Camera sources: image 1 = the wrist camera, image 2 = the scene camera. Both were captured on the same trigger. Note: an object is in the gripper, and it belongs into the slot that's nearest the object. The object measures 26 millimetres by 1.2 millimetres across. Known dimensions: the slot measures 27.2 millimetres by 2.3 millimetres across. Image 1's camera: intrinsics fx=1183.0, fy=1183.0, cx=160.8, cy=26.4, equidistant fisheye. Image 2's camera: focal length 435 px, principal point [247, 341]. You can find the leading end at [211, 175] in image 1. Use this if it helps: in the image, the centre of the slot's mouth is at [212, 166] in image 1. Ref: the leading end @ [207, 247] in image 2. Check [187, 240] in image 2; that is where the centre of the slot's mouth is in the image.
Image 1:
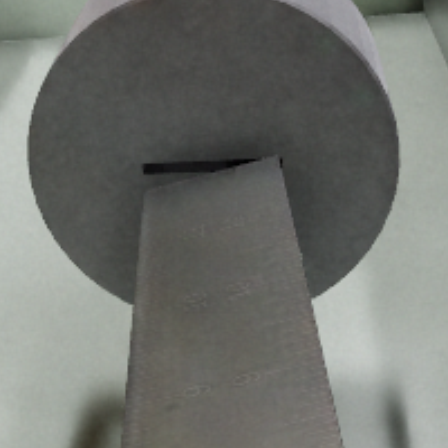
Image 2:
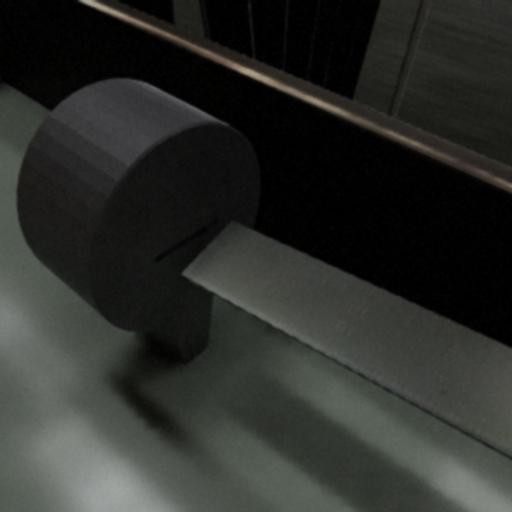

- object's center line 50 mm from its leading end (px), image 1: [218, 294]
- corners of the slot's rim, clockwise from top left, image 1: [141, 163], [282, 157], [282, 168], [142, 174]
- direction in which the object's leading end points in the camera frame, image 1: [0.02, -0.23, 0.97]
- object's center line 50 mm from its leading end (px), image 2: [347, 317]
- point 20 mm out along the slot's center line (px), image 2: [232, 270]
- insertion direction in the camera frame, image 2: [-0.74, -0.56, 0.38]
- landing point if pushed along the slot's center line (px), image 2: [188, 234]
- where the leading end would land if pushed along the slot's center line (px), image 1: [213, 156]
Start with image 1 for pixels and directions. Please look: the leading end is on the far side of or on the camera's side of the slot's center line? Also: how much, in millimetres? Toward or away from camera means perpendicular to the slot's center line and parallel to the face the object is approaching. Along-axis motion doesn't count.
camera's side, 2.1 mm
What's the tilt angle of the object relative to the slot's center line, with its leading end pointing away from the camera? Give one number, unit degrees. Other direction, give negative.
+5
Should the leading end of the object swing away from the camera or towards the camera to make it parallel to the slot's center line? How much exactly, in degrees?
towards, 5 degrees
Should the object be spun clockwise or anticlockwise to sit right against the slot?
clockwise
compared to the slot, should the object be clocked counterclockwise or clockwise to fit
clockwise
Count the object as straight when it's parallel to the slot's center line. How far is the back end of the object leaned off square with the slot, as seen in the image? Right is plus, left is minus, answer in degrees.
4°
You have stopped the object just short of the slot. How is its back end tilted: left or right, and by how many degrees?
Right, 4°
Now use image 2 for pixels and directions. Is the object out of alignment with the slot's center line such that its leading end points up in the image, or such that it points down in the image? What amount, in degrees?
down, 6 degrees
